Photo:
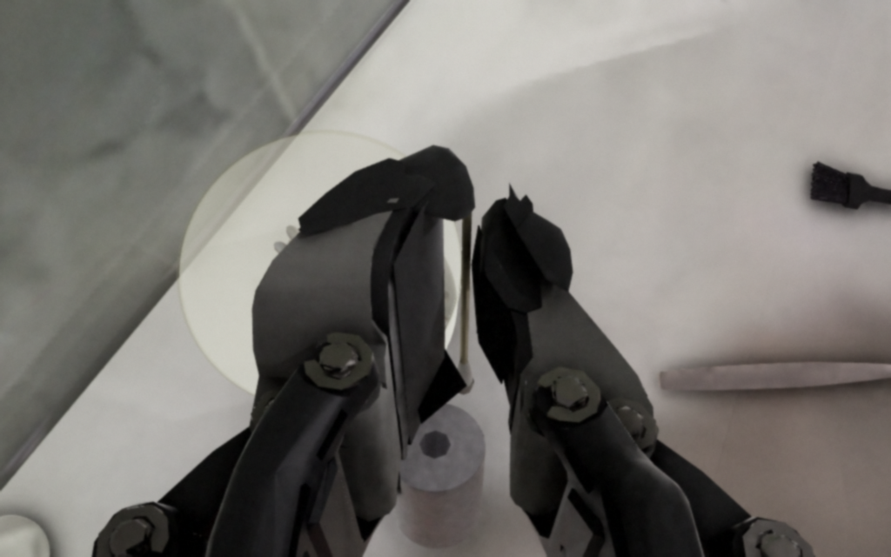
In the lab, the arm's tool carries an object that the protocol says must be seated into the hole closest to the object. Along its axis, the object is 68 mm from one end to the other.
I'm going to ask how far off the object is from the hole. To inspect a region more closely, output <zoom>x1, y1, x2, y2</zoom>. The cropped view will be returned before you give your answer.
<zoom>340, 300, 560, 520</zoom>
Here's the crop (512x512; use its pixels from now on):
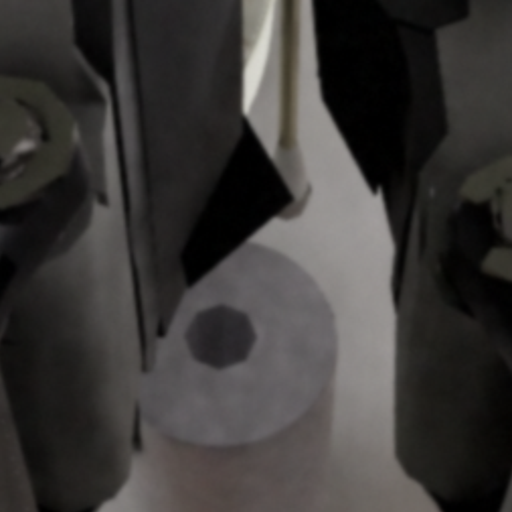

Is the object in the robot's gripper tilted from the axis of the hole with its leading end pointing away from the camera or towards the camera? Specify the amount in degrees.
1° towards

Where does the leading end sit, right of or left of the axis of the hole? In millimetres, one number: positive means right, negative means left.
+7.9

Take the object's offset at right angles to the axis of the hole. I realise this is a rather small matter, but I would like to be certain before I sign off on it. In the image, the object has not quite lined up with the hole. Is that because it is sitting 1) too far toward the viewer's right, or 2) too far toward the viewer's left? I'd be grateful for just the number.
1

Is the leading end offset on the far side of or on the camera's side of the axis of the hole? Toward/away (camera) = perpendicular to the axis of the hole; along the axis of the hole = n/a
far side
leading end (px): x=286, y=211
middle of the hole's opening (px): x=220, y=336
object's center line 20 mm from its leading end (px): x=288, y=102
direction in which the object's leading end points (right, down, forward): [0.01, 0.72, 0.70]
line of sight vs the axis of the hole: 30°
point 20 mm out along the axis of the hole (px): x=216, y=241
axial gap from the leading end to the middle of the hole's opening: 11.8 mm
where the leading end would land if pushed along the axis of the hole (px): x=285, y=266
